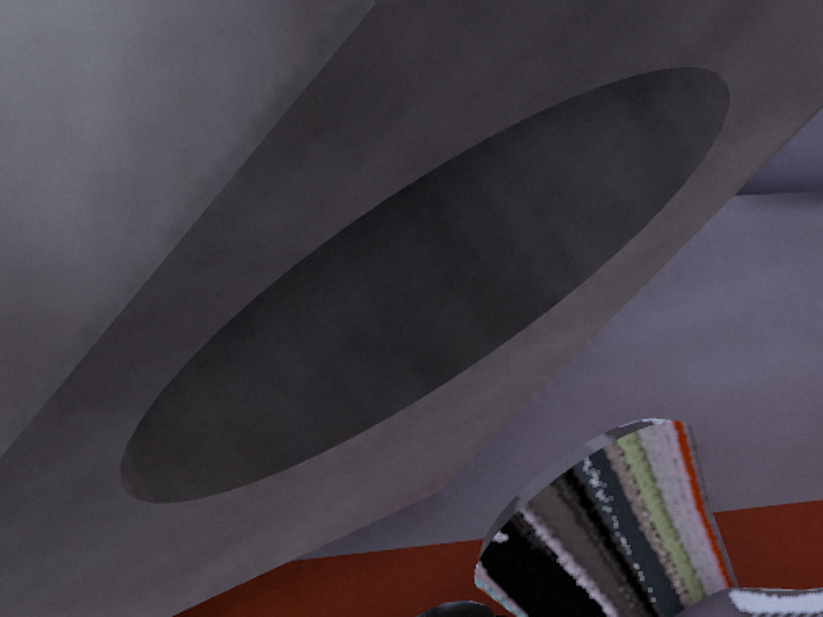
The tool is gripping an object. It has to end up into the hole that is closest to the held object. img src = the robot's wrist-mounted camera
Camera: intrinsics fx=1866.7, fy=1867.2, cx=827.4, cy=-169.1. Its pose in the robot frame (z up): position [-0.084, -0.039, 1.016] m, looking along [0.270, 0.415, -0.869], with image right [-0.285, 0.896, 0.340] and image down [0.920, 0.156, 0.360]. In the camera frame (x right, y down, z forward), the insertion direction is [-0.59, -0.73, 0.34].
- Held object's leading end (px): (577, 490)
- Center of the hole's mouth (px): (449, 287)
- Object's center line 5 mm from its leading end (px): (629, 573)
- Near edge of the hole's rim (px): (391, 195)
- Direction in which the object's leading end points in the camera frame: [-0.59, -0.65, 0.48]
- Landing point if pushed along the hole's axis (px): (453, 296)
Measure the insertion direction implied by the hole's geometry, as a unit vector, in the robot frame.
[-0.42, -0.51, -0.76]
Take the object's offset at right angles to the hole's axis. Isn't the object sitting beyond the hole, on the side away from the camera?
Yes
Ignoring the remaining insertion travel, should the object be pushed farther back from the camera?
No.
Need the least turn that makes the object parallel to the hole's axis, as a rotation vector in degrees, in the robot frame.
[-6, 7, -1]
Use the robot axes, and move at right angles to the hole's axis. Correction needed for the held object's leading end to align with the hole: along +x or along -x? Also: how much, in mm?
-x, 1.4 mm
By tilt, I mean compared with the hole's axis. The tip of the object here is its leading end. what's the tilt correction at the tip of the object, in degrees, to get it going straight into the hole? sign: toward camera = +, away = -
+10°
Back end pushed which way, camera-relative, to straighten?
Away from the camera.
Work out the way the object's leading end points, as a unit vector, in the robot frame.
[-0.30, -0.43, -0.85]
